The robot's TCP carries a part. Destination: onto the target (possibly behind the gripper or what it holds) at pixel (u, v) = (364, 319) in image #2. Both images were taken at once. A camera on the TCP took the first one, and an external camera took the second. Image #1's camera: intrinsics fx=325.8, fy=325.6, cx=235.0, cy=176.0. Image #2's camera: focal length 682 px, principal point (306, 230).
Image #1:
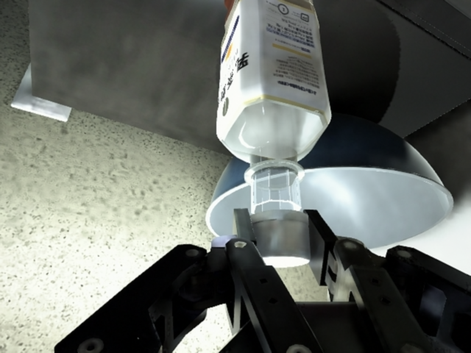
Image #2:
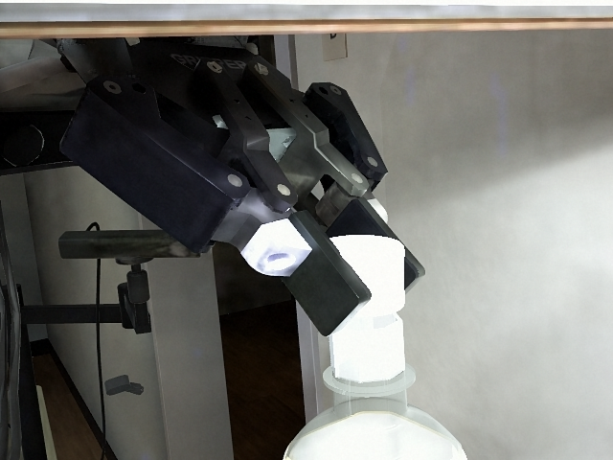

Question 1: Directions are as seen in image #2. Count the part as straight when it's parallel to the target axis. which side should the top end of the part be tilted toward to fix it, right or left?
left
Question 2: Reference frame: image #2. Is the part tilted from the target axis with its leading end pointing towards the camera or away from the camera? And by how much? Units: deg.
away, 0.7°
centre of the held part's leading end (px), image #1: (276, 219)
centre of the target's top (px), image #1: (275, 210)
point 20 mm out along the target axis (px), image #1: (277, 248)
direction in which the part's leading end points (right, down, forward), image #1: [0.00, -0.90, 0.43]
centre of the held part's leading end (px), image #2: (358, 303)
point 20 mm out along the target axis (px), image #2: (361, 263)
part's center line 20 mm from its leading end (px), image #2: (359, 247)
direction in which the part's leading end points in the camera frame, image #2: [0.00, 0.98, 0.19]
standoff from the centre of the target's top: 6 mm
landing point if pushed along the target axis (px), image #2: (359, 318)
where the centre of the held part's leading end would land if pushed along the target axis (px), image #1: (276, 208)
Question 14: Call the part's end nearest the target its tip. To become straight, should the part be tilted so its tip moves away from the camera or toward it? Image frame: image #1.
It should be tilted so its tip moves away from the camera.
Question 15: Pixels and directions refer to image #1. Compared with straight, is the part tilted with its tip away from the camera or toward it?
It's tilted with its tip toward the camera.
